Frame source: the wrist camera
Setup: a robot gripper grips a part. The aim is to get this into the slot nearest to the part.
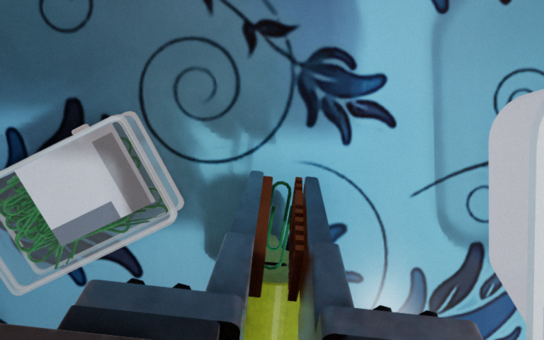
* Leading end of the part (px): (268, 269)
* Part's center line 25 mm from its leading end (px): (282, 195)
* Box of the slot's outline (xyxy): [257, 261, 285, 265]
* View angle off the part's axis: 69°
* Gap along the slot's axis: 1.5 mm
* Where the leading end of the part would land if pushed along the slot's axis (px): (268, 274)
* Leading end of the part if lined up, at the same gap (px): (271, 259)
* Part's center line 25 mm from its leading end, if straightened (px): (275, 195)

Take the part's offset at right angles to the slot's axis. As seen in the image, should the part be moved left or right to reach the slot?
Right

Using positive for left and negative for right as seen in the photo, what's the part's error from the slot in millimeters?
+0.7 mm

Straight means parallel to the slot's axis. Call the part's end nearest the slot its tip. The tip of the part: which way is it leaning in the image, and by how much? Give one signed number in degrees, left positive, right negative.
5°

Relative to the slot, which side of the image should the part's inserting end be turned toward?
Right

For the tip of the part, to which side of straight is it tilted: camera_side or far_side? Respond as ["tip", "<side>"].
["tip", "camera_side"]

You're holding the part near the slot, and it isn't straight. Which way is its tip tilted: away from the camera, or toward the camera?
toward

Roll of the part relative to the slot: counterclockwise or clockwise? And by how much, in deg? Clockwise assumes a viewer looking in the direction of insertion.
Clockwise, 2°

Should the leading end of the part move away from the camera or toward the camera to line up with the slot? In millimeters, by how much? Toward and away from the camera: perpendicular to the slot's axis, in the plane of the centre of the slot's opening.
Away, 8.3 mm

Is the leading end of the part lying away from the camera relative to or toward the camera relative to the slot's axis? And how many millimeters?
Toward, 8.3 mm
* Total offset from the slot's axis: 8.3 mm
